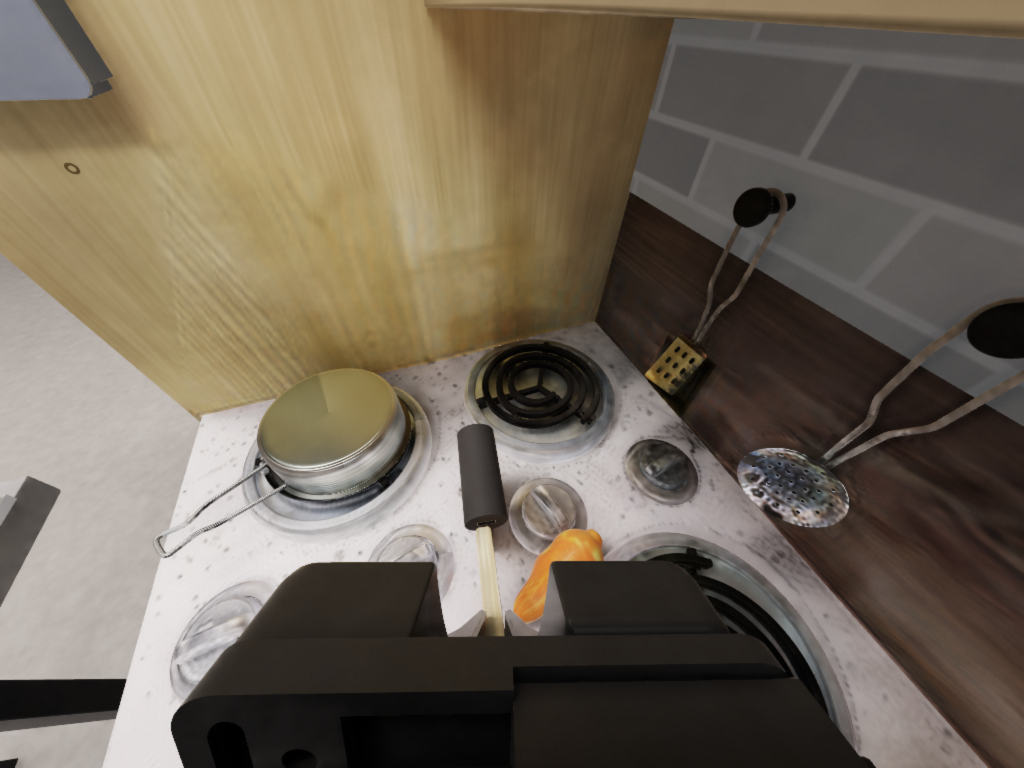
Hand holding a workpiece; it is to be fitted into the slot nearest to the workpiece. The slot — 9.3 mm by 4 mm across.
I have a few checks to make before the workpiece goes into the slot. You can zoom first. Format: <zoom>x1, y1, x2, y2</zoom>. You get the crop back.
<zoom>420, 500, 520, 600</zoom>
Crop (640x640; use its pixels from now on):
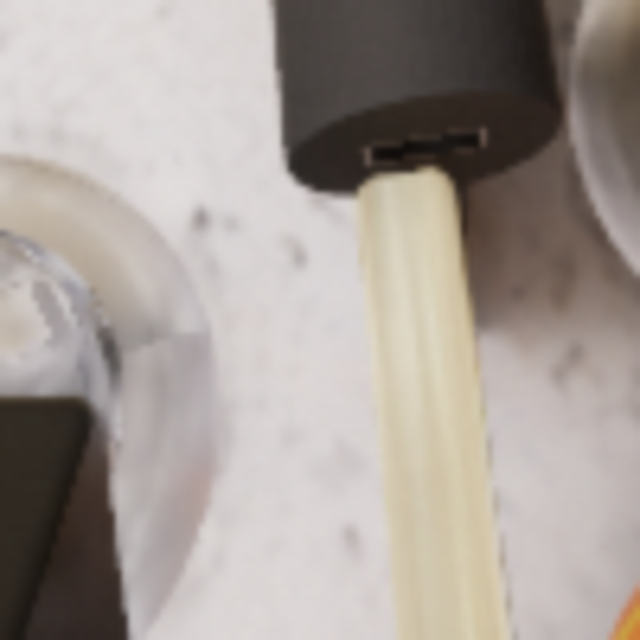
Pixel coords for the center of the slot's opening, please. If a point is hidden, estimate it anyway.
(426, 146)
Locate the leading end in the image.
(402, 182)
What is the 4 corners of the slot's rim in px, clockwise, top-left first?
(368, 147), (482, 128), (482, 145), (370, 164)
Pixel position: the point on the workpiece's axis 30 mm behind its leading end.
(450, 590)
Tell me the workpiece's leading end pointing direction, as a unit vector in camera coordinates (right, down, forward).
[-0.18, -0.61, 0.77]
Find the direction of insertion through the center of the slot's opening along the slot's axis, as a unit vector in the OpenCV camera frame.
[-0.18, -0.74, 0.65]
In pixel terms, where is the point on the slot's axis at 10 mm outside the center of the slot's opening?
(442, 275)
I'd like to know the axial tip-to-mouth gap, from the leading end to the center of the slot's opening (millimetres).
2 mm
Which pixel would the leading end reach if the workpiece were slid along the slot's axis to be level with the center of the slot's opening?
(399, 151)
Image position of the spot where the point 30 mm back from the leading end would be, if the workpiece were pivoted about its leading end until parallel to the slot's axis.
(453, 612)
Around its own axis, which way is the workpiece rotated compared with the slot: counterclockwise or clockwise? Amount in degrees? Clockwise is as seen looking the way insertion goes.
Unclear from this view: probably between 6 degrees clockwise and 24 degrees counterclockwise. I'd look again from closer, or from another side.
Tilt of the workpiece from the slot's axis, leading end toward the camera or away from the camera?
Away
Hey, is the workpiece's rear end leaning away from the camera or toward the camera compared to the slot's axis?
Toward
